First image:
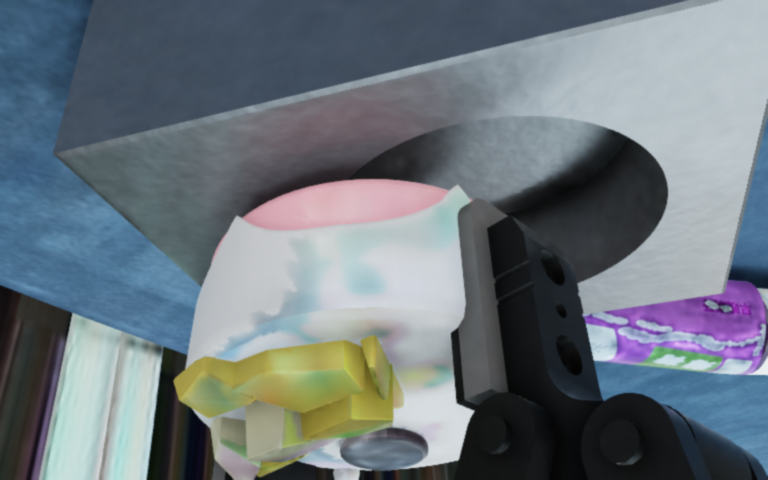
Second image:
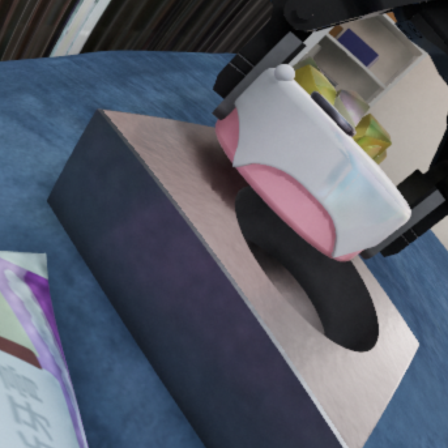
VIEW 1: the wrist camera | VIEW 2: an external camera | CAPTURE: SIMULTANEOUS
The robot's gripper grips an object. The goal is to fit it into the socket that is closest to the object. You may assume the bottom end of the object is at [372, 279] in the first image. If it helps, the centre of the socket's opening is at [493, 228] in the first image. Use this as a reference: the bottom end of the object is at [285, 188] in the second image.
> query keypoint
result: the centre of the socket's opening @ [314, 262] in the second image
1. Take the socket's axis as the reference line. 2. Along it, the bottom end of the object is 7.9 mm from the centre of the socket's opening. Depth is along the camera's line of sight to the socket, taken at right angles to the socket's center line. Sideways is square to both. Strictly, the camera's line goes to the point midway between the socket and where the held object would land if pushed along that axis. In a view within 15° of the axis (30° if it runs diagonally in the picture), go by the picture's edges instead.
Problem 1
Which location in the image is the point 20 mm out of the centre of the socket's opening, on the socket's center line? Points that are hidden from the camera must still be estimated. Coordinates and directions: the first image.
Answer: [504, 312]
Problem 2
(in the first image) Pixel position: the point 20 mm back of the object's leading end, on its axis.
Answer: [372, 363]
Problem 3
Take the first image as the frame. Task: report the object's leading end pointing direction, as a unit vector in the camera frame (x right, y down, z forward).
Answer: [-0.01, -0.80, 0.60]
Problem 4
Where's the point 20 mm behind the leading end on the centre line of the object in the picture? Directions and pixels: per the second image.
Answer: [325, 152]
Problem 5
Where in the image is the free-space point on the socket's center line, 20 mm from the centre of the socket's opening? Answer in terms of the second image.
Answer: [356, 227]
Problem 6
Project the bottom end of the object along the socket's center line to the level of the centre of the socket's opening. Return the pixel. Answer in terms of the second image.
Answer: [270, 203]
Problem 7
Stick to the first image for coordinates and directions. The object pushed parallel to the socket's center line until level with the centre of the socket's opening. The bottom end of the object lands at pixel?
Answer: [371, 247]
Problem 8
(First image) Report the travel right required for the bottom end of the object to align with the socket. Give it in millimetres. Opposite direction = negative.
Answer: 27
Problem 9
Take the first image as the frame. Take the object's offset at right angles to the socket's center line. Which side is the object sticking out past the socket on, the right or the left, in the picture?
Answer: left
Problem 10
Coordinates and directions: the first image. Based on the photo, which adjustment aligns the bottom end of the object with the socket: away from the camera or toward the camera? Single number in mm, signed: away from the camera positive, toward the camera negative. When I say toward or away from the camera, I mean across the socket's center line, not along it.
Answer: -4
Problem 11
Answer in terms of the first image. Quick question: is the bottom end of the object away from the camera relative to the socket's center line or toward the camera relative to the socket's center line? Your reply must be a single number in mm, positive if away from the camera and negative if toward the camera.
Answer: 4
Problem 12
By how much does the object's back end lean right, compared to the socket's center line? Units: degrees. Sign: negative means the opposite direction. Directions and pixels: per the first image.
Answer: -1
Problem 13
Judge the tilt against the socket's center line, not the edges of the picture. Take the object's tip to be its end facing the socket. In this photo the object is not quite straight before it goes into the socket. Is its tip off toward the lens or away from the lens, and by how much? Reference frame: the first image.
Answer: Away from the lens, 5°
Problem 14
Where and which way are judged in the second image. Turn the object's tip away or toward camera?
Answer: away
